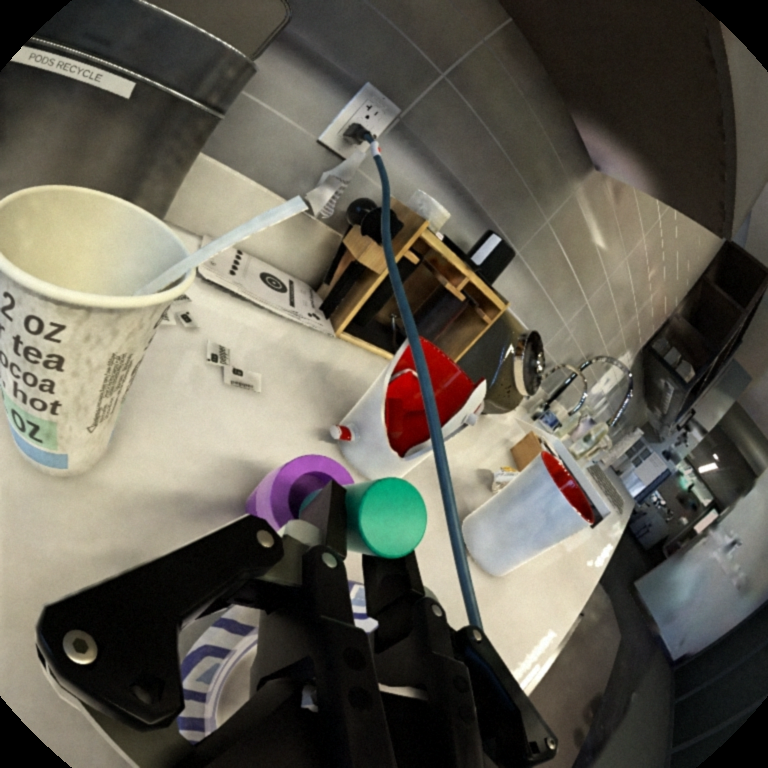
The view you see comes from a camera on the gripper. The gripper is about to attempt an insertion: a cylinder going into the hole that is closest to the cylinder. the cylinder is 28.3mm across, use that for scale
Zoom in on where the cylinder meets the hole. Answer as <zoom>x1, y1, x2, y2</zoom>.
<zoom>260, 450, 410, 600</zoom>
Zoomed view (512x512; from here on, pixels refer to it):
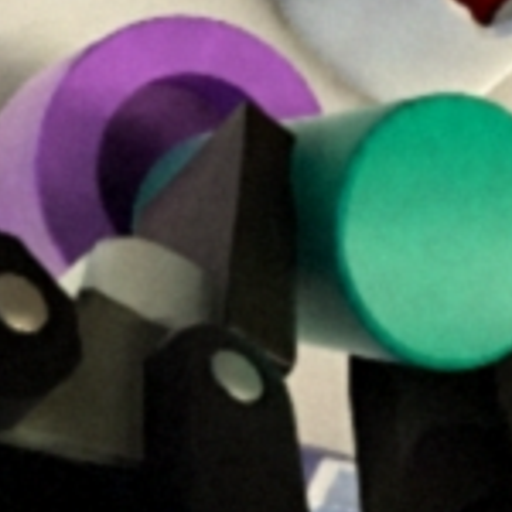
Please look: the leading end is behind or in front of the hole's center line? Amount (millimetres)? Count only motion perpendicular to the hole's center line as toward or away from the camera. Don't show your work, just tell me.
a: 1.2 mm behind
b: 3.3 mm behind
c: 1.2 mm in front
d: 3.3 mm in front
b
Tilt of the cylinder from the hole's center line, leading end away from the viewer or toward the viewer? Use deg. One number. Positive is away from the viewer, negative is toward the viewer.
0
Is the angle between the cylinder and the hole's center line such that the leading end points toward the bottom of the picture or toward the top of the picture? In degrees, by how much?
up, 1°
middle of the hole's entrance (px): [195, 173]
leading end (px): [224, 228]
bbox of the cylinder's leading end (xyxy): [130, 132, 312, 325]
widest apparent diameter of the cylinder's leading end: 193 px
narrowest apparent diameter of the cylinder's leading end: 181 px
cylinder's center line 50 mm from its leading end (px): [406, 231]
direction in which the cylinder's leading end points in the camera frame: [-0.53, 0.33, 0.78]
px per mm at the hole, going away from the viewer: 6.5
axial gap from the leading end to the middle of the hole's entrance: 0.6 mm
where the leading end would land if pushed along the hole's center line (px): [222, 228]
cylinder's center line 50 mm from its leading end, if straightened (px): [404, 220]
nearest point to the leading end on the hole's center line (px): [197, 173]
